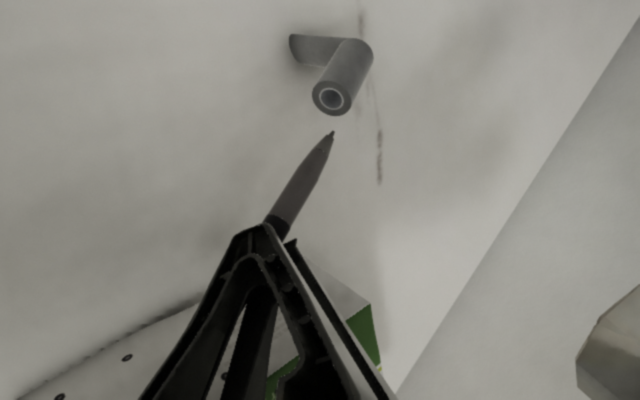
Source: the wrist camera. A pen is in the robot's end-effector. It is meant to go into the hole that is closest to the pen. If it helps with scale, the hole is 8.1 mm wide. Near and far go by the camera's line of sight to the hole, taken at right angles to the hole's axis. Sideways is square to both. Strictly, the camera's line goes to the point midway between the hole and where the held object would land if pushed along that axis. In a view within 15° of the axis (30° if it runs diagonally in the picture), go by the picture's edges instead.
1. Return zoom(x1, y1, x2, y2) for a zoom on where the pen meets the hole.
zoom(220, 20, 390, 190)
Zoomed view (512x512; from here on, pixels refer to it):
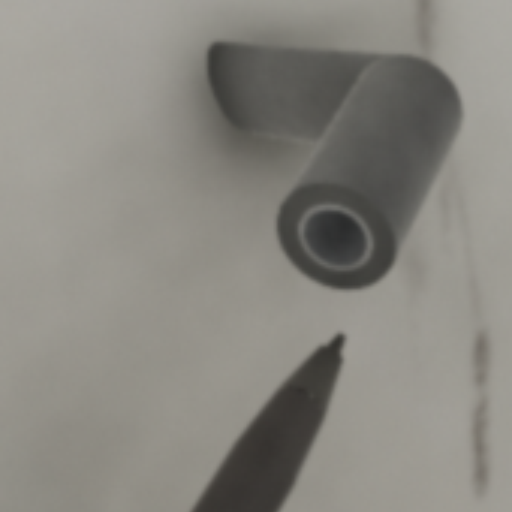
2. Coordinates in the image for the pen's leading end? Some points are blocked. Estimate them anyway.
[343, 334]
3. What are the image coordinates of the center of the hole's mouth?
[335, 238]
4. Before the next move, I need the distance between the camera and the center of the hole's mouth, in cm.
16.9 cm
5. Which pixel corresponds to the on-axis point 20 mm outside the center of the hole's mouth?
[279, 338]
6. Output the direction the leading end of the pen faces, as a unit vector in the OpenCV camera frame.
[0.46, -0.80, 0.40]
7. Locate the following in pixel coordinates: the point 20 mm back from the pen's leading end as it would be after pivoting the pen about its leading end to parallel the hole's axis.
[290, 437]
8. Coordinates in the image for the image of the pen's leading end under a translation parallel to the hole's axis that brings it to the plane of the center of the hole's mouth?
[349, 321]
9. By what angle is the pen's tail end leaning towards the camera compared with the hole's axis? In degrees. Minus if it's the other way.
-15
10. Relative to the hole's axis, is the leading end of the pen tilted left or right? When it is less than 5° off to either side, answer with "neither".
neither
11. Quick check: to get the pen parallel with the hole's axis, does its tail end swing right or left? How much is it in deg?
Right, 3°
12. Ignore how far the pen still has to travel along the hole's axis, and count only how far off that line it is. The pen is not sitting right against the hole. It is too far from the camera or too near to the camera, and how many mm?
Too far from the camera, by 10.8 mm.
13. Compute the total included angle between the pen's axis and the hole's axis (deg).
16°
